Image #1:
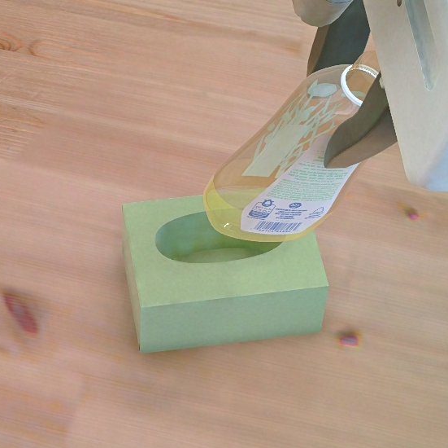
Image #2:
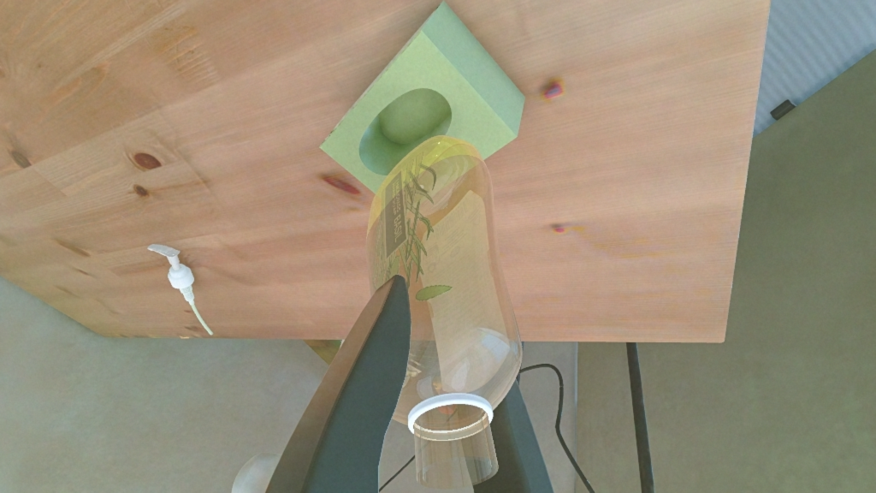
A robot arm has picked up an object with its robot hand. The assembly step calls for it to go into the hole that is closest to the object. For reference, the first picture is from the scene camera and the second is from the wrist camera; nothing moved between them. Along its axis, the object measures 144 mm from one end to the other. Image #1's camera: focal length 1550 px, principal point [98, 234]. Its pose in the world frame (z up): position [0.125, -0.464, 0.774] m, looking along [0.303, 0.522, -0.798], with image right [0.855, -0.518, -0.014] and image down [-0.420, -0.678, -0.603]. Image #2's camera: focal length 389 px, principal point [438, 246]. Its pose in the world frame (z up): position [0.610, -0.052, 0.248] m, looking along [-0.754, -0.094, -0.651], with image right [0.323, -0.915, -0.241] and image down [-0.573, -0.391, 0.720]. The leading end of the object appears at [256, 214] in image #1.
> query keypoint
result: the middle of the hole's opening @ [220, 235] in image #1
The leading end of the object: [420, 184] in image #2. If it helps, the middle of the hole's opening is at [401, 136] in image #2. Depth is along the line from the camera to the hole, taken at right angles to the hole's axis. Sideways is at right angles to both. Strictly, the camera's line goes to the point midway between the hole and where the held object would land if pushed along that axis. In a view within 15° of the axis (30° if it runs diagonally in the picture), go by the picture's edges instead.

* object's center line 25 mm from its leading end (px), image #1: [275, 191]
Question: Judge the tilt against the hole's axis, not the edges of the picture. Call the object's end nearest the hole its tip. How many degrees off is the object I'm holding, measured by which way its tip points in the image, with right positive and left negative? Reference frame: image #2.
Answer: -14.1°
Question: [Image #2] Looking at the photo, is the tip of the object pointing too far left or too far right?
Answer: It's pointing too far left.
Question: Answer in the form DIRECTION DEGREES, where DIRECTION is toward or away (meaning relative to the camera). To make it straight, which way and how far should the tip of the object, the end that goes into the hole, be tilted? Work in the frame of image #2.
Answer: toward 15.2
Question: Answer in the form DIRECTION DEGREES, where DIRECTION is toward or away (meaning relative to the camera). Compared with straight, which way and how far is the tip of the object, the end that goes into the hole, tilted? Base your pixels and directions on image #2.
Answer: away 15.2
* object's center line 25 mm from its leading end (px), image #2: [423, 211]
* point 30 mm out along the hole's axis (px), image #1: [223, 203]
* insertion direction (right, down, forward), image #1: [0.01, 0.60, 0.80]
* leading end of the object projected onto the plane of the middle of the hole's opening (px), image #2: [438, 143]
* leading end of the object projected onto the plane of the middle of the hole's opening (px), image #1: [251, 257]
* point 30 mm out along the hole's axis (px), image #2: [386, 164]
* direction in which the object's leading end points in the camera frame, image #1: [-0.32, 0.48, 0.81]
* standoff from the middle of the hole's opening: 40.4 mm
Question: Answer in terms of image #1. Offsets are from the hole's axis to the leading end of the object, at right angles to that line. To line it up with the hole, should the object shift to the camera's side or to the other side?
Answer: the other side
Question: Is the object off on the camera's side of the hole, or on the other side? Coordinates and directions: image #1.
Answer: the camera's side
